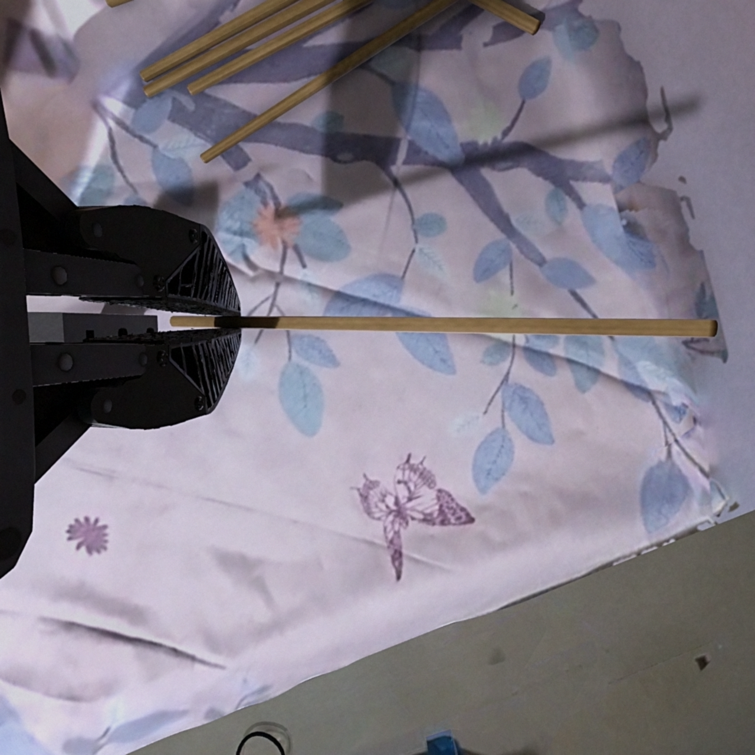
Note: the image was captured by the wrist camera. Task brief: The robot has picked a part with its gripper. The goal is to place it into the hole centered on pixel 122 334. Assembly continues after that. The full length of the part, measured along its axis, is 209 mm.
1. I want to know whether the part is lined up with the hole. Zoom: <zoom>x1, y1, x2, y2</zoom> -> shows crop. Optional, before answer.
<zoom>70, 250, 260, 440</zoom>
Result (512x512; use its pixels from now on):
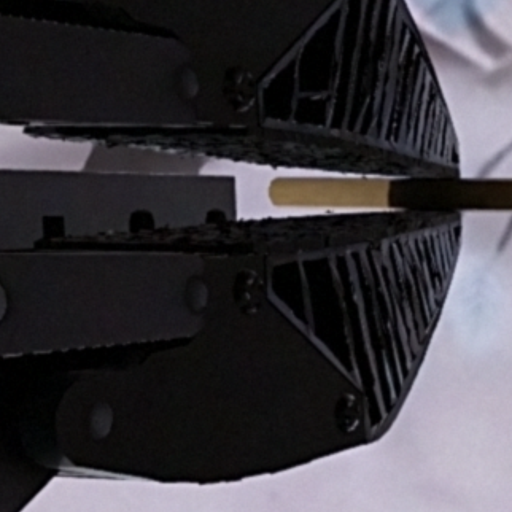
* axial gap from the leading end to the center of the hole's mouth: 30.9 mm
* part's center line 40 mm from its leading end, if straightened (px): (500, 196)
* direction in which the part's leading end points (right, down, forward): [-0.96, -0.04, 0.27]
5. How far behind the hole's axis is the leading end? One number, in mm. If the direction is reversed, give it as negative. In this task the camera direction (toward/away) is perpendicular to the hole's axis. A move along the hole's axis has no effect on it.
-6.5
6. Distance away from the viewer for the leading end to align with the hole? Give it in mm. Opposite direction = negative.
6.5
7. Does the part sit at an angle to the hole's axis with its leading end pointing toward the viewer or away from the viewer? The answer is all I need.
away
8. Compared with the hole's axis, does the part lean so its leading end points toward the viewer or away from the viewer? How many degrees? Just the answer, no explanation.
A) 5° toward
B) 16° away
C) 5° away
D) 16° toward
C
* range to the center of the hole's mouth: 25.0 cm
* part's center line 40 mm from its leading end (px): (488, 195)
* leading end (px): (276, 192)
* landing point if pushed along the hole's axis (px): (113, 189)
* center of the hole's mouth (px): (142, 227)
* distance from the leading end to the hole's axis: 9.1 mm
